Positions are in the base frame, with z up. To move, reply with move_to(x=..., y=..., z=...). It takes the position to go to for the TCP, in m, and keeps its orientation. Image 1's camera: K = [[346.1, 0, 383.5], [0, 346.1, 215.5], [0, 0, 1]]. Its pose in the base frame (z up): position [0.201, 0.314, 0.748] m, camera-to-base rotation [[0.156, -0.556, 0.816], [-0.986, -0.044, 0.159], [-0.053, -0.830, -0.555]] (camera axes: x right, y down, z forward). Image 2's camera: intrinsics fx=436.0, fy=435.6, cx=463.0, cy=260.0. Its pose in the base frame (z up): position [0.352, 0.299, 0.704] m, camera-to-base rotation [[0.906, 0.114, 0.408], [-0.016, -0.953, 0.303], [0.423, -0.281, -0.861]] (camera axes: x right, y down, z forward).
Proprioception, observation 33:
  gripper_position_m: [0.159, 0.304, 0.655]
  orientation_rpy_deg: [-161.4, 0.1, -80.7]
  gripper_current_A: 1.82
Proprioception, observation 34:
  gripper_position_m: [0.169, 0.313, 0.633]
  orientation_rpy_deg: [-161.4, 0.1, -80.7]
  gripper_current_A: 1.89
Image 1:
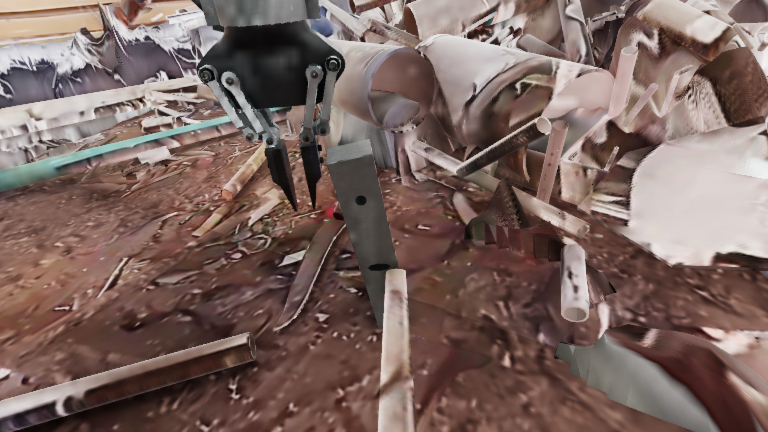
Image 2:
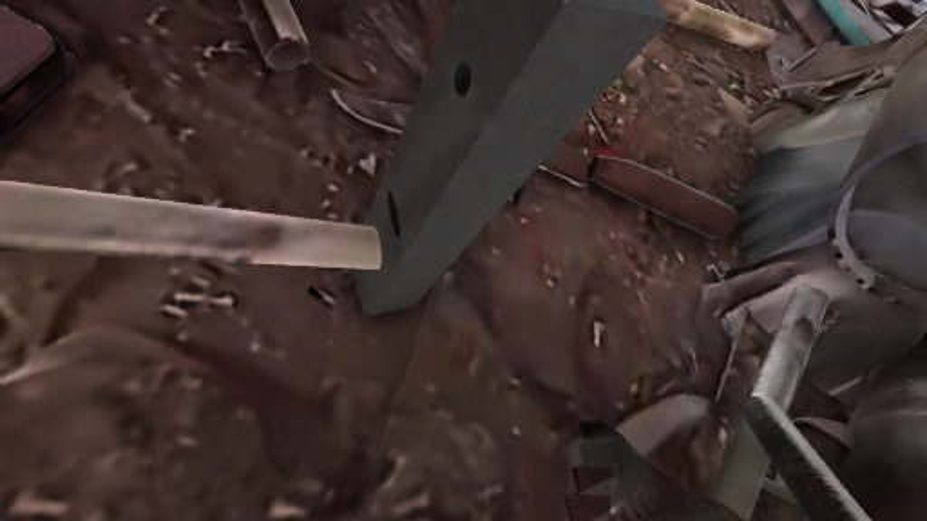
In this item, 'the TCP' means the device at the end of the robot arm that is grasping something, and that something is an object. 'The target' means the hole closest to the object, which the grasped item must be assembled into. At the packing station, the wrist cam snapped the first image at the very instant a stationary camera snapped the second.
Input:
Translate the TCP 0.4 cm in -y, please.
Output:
move_to(x=0.169, y=0.309, z=0.633)

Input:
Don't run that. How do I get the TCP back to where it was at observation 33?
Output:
move_to(x=0.159, y=0.304, z=0.655)

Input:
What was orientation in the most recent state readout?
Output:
[-161.4, 0.1, -80.7]
